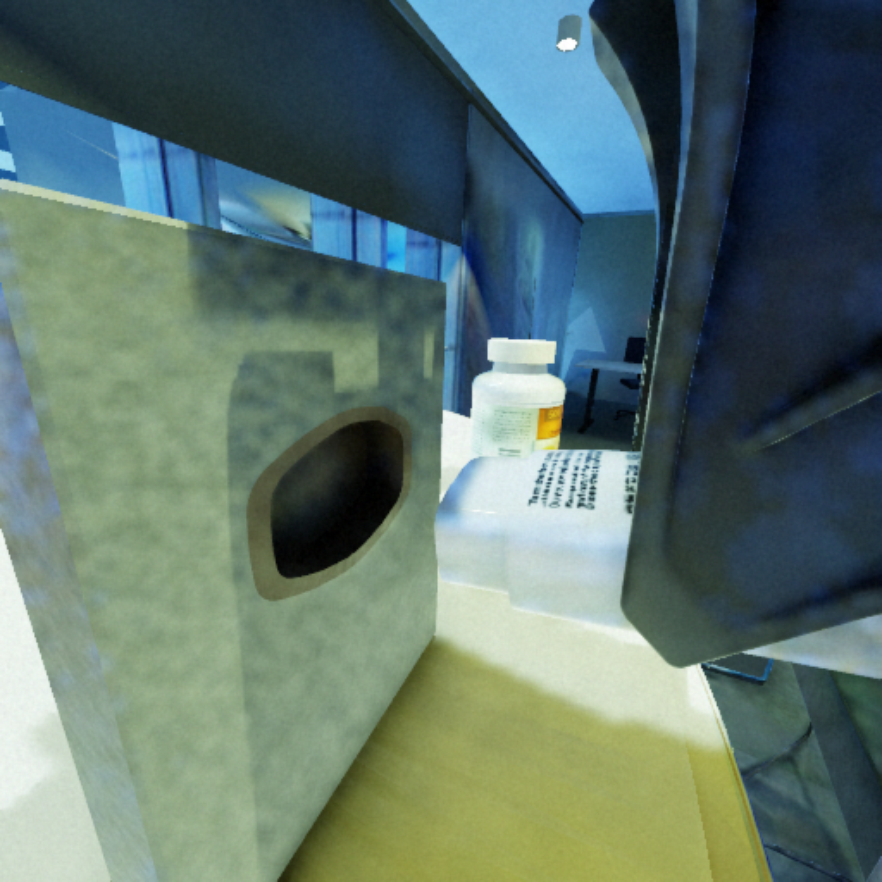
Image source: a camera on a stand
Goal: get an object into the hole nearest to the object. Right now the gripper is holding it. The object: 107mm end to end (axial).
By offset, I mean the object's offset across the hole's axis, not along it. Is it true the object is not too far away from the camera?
No

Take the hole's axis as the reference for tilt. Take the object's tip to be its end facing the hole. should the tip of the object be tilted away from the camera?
no

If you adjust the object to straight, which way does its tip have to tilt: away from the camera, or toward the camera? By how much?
Toward the camera, 4 degrees

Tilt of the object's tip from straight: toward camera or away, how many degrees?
Away, 4°

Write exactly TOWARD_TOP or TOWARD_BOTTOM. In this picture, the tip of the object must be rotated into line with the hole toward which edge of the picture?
TOWARD_TOP
